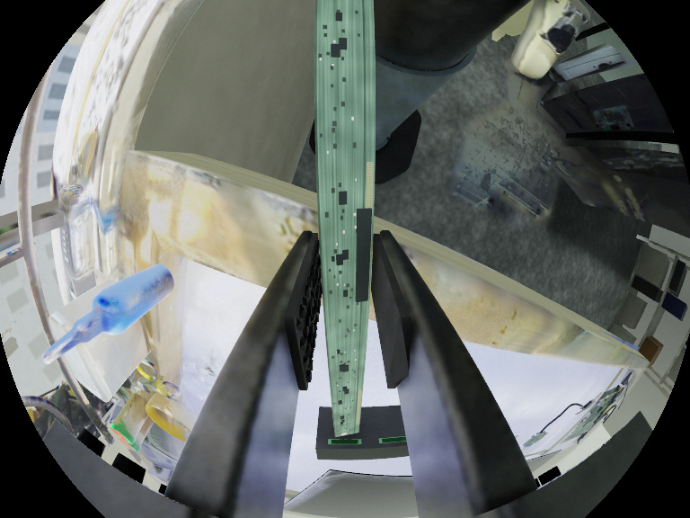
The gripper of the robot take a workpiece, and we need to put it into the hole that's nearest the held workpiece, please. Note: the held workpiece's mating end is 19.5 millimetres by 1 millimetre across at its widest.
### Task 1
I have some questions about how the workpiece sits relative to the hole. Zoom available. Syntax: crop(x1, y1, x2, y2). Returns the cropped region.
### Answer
crop(310, 370, 410, 470)
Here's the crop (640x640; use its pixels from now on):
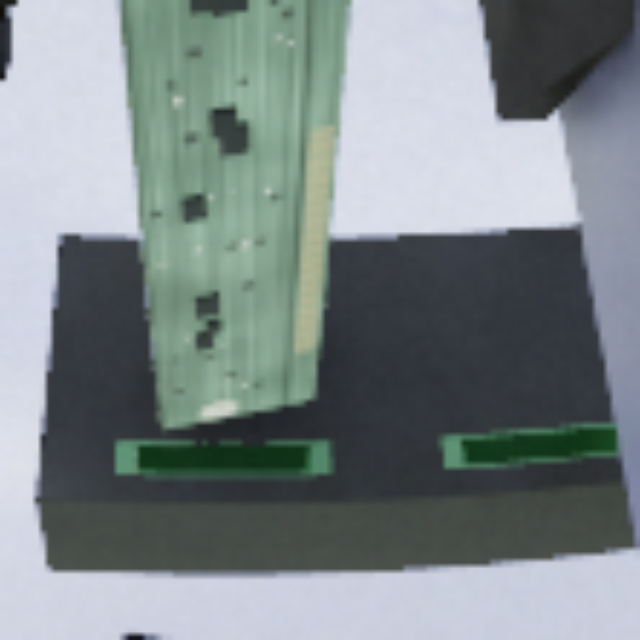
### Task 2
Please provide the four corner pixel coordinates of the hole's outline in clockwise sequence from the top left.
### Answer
[136, 444], [309, 445], [311, 471], [135, 471]
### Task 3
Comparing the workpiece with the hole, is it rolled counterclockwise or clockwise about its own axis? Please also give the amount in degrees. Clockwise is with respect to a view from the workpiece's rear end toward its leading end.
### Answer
Counterclockwise, 13°
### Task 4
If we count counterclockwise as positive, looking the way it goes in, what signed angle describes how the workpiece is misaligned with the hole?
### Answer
13°
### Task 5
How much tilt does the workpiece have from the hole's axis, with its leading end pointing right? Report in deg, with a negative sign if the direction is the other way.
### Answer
1
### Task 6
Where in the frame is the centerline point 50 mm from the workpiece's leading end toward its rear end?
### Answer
[237, 238]
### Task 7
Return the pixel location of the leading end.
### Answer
[237, 412]
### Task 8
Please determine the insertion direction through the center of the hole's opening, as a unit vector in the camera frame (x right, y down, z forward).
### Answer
[-0.01, 0.94, 0.33]
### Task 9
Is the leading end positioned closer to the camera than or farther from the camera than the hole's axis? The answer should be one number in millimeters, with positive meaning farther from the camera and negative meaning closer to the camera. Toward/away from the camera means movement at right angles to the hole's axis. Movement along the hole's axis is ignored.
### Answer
0
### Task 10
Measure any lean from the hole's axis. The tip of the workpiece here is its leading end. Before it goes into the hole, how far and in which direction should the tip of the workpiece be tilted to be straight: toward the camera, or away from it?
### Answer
7° toward the camera
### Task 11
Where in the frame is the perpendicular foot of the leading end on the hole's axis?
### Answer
[224, 414]
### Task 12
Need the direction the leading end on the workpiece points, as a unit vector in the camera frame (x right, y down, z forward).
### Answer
[0.01, 0.89, 0.45]
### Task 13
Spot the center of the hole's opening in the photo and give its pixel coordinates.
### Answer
[223, 459]
